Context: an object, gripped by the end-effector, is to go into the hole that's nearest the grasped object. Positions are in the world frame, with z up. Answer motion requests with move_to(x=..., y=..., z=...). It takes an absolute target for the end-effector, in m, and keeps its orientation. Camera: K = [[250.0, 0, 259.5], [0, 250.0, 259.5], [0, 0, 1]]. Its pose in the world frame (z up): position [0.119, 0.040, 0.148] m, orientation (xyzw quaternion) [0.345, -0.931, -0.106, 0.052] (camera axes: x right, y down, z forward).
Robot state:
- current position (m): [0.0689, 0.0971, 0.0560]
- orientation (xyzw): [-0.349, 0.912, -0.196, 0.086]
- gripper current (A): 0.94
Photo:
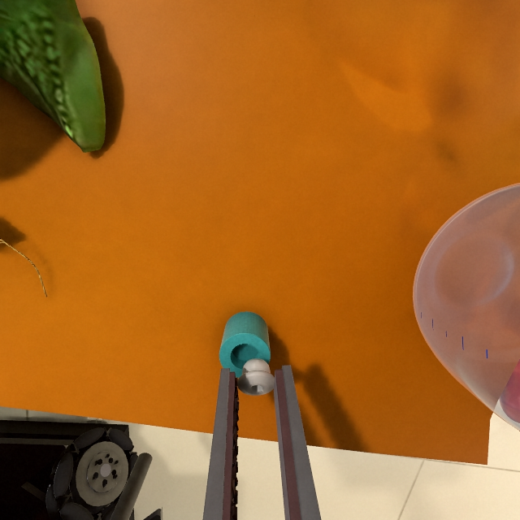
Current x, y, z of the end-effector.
[0.0689, 0.0971, 0.0560]
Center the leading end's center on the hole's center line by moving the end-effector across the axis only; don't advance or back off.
move_to(x=0.0747, y=0.0985, z=0.0560)
